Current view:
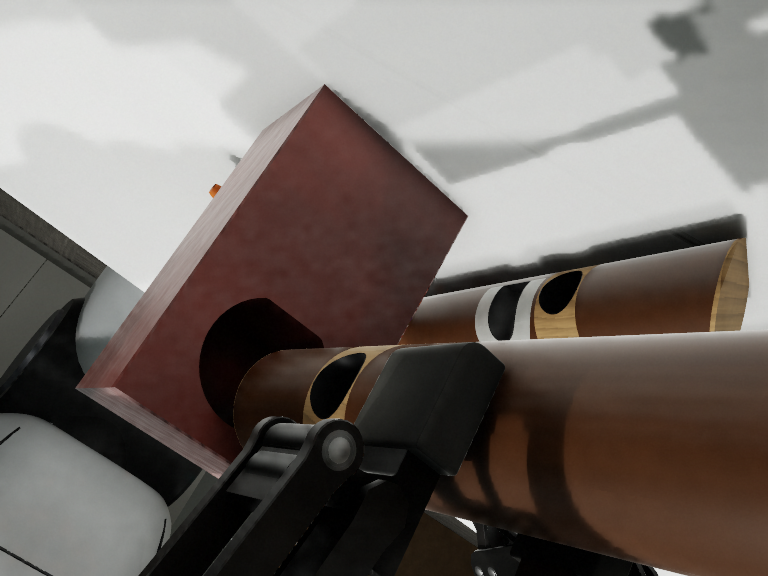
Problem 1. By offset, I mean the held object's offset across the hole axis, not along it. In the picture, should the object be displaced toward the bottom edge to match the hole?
No
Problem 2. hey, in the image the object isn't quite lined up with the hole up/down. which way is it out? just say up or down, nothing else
down
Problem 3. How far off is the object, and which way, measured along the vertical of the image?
11 mm toward the bottom
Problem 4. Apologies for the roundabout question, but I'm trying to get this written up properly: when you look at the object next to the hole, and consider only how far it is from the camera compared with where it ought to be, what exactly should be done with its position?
Move it closer to the camera
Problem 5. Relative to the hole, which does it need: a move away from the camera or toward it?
toward
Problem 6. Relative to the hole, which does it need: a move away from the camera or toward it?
toward
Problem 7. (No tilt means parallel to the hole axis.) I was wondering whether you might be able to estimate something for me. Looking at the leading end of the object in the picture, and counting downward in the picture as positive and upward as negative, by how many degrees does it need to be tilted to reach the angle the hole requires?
+2°
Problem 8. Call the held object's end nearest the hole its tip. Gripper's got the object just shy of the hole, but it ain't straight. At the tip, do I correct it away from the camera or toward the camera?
Away
